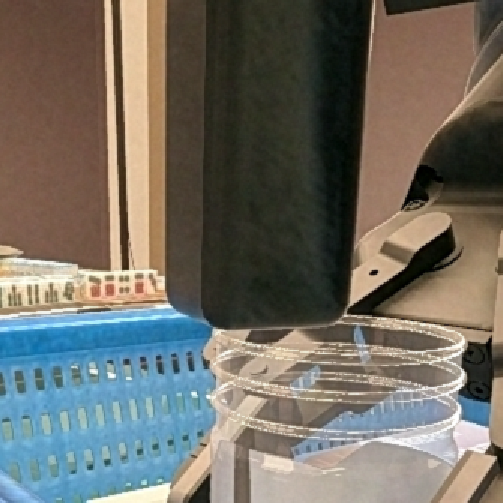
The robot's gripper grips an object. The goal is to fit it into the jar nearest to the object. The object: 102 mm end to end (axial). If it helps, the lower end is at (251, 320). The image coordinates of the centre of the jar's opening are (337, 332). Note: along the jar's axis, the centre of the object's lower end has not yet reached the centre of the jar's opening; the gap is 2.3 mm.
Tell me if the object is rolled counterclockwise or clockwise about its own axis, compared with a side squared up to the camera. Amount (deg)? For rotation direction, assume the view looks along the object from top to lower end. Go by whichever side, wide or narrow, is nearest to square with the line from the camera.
counterclockwise, 23°
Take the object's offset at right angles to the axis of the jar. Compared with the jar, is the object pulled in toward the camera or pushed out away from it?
Pulled in
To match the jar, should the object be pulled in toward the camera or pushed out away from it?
Pushed out
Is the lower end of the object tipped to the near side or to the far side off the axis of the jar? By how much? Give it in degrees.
0°
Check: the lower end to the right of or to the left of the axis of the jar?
left
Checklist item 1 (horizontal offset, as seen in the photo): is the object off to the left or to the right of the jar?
Left
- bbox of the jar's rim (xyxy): [220, 316, 459, 352]
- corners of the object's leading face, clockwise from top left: (167, 312), (280, 309), (346, 329), (216, 334)
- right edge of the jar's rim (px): (457, 336)
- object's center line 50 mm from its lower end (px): (262, 45)
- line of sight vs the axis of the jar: 82°
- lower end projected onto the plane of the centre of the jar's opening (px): (251, 331)
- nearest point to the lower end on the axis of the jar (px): (338, 320)
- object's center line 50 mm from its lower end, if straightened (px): (261, 45)
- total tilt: 0°
